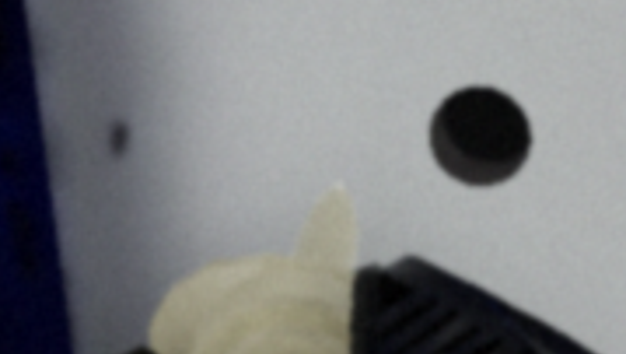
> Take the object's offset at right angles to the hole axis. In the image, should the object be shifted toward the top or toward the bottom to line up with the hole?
Toward the bottom
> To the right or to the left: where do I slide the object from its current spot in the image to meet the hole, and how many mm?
To the right, 9.5 mm
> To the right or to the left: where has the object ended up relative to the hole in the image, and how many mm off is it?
To the left, 9.5 mm
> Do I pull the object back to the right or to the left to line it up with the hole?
right
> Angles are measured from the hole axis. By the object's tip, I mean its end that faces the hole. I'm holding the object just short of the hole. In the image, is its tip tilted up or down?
Up
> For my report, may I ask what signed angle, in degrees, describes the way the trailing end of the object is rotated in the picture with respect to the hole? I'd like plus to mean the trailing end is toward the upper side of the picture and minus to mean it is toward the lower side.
-12°
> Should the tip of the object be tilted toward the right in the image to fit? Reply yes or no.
yes
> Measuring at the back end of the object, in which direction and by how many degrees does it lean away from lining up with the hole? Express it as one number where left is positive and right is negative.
-4°
